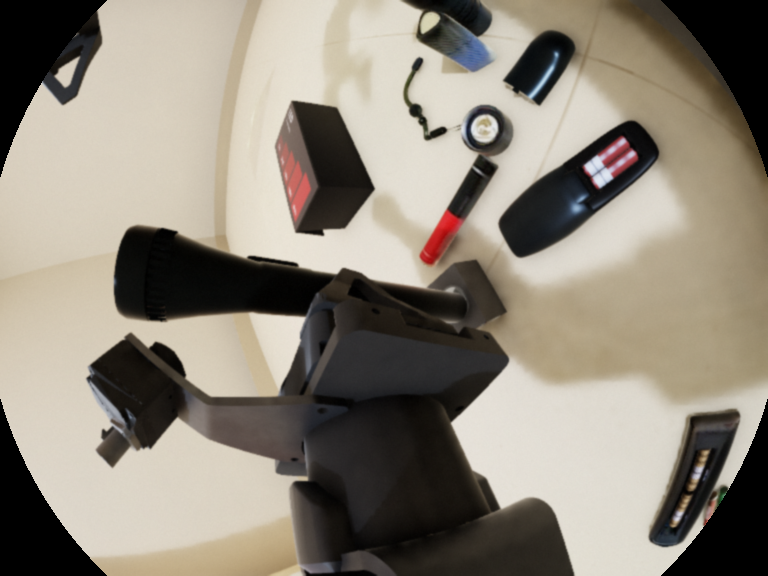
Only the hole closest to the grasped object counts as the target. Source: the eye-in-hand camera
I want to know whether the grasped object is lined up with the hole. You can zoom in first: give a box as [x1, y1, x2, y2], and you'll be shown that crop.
[390, 260, 500, 370]
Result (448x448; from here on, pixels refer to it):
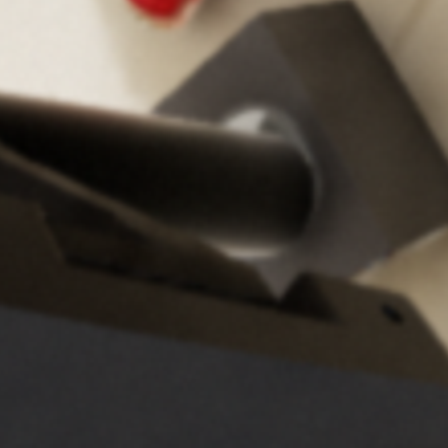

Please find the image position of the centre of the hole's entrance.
[261, 174]

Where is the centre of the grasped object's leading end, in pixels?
[265, 195]

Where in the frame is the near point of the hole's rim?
[309, 158]

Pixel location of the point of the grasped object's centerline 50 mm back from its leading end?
[112, 180]

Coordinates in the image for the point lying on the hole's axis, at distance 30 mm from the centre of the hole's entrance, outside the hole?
[174, 202]

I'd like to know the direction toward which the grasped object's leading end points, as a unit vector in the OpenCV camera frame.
[0.78, 0.11, 0.62]

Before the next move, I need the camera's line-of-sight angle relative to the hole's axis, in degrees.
40°

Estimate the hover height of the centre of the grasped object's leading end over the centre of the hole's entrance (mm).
3.9 mm

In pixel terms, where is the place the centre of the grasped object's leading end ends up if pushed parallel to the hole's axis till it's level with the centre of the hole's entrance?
[276, 191]

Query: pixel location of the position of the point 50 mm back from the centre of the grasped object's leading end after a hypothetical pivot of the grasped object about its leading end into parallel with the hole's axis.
[109, 248]

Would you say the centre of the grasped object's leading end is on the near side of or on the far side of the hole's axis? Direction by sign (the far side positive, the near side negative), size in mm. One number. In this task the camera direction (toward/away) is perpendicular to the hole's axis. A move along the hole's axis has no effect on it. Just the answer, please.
-2.7

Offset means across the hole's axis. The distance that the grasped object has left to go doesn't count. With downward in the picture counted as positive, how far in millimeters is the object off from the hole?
+4.8 mm

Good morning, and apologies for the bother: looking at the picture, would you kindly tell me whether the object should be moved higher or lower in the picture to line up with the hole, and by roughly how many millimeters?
Higher, by 4.8 mm

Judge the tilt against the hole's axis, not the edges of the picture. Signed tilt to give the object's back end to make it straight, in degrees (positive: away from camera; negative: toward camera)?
+6°

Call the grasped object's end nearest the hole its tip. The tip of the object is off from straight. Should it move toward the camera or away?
toward
